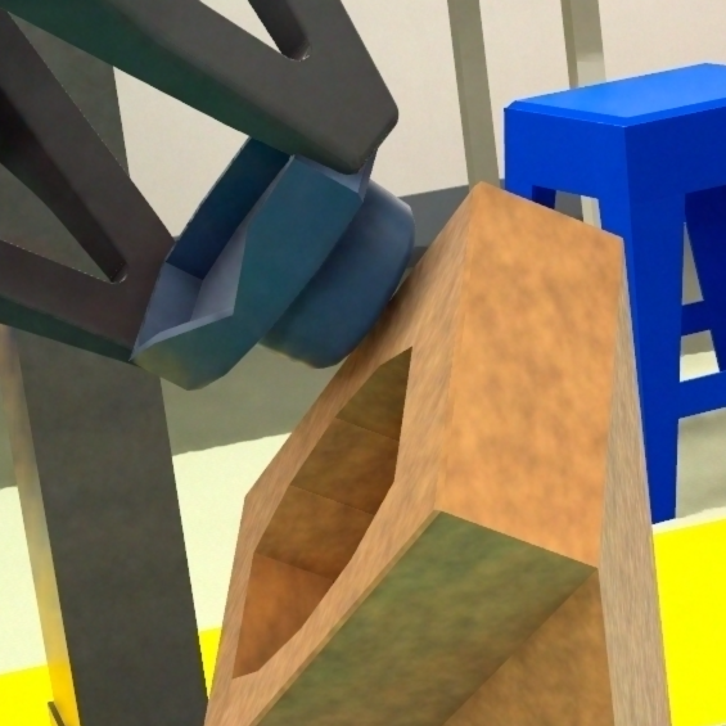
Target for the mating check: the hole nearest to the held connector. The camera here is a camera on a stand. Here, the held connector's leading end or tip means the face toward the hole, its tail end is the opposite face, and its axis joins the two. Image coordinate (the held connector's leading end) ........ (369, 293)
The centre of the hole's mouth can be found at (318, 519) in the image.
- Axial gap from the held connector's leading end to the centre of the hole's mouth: 2.4 mm
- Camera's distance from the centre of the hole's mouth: 35.4 cm
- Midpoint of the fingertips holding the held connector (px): (283, 252)
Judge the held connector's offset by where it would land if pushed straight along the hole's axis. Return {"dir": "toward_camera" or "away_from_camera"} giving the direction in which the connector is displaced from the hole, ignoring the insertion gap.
{"dir": "away_from_camera"}
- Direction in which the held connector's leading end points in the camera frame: [0.86, 0.44, 0.27]
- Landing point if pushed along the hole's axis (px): (385, 299)
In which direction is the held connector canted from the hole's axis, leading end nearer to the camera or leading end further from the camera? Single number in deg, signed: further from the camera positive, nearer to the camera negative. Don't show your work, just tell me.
1
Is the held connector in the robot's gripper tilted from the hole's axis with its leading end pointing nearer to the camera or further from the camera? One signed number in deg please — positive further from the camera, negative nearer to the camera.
1
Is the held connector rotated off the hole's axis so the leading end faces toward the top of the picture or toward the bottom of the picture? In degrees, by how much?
7 degrees down
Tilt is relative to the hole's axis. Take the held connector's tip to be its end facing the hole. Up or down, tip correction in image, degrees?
Up 7°
